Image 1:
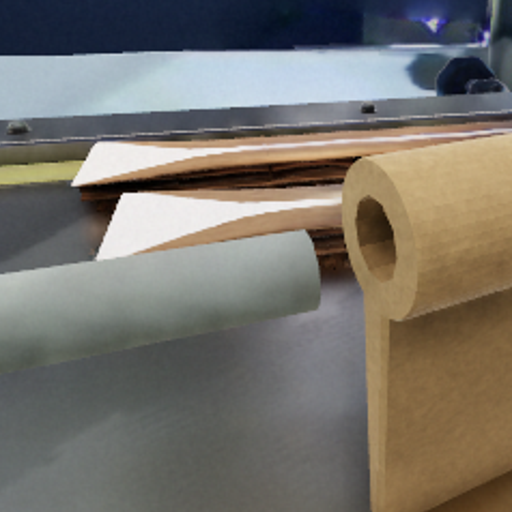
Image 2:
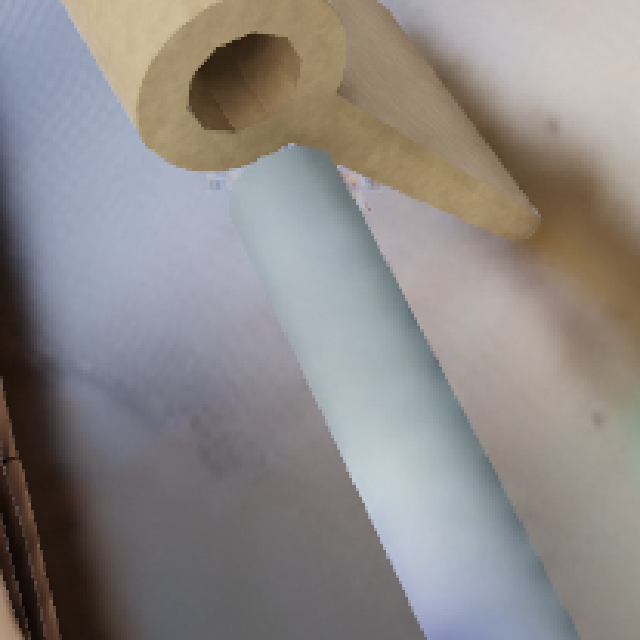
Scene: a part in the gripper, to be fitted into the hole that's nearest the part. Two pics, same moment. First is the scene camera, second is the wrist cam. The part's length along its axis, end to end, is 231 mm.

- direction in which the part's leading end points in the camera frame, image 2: [-0.39, -0.78, 0.49]
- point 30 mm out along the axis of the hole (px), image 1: (168, 286)
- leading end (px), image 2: (283, 188)
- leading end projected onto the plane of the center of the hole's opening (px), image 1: (360, 257)
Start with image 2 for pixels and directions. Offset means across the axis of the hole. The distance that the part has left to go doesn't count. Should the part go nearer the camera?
Yes
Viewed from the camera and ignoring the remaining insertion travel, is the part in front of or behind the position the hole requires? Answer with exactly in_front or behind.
behind
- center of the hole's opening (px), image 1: (374, 238)
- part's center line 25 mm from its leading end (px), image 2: (369, 365)
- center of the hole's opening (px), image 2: (244, 84)
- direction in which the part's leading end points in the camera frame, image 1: [0.94, -0.10, 0.34]
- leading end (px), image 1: (308, 270)
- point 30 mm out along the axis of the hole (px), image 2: (369, 277)
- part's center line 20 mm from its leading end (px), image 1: (175, 293)
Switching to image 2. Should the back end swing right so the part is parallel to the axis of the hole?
yes
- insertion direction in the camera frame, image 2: [-0.46, -0.73, 0.49]
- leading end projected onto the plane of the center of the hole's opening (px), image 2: (249, 135)
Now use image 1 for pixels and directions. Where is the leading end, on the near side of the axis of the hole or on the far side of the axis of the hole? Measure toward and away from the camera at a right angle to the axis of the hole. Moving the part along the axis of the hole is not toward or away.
far side
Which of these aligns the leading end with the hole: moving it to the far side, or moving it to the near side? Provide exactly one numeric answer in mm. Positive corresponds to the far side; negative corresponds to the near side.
-7.4
